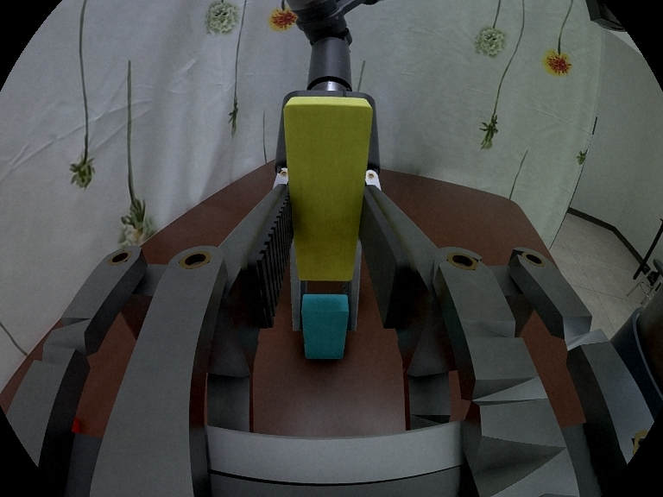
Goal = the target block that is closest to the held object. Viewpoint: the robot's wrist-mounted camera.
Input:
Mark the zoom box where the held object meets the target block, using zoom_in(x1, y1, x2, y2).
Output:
zoom_in(110, 30, 460, 380)
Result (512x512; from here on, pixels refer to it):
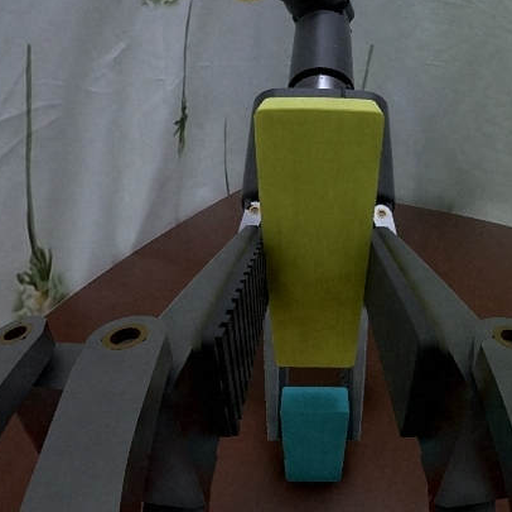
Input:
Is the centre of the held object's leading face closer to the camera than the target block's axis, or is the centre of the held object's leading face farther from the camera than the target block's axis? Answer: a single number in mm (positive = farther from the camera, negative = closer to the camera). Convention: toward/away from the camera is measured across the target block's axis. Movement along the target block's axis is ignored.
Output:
-1
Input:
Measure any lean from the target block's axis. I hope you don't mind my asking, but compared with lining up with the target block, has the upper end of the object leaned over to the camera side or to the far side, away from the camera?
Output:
Camera side
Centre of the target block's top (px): [314, 398]
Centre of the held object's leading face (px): [315, 353]
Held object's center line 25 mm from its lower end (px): [315, 304]
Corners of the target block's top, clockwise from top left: [282, 385], [346, 386], [349, 411], [280, 411]
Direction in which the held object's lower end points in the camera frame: [-0.03, 0.70, 0.71]
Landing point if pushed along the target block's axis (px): [314, 399]
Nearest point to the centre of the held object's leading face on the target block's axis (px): [315, 352]
